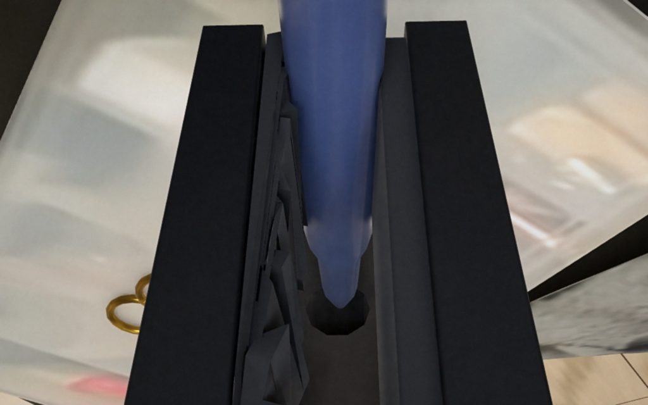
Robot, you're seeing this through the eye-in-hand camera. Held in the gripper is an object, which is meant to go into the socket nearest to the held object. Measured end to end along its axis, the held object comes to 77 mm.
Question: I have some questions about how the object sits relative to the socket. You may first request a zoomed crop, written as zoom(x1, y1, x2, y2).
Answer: zoom(220, 80, 490, 350)
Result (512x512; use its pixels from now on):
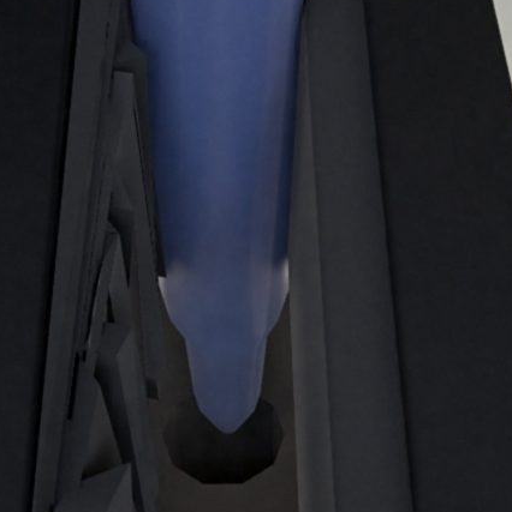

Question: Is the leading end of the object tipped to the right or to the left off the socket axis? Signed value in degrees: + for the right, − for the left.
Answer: 0

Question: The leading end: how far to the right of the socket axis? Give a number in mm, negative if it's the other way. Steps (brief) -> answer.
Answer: Leading end at (227, 424), socket at (223, 434)
Gap along the axis ≈ 1.9 mm
Pushed straight in, it lands at (228, 435)
Its miss has a component of 4.9 px to the right
Scale that way ≈ 10.37 px/mm
Offset = 4.9 / 10.37 = 0.5 mm
Final answer: 0.5

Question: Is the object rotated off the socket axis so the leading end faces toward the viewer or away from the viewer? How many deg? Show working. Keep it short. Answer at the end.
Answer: If it were straight, the object would be seen about 35° from end-on
It's seen about 23° from end-on
Its tail end leans 35 - 23 = 12° toward the viewer, so its leading end points away from the viewer
Final answer: 12 degrees away
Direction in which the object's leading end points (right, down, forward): [0.03, 0.52, 0.86]
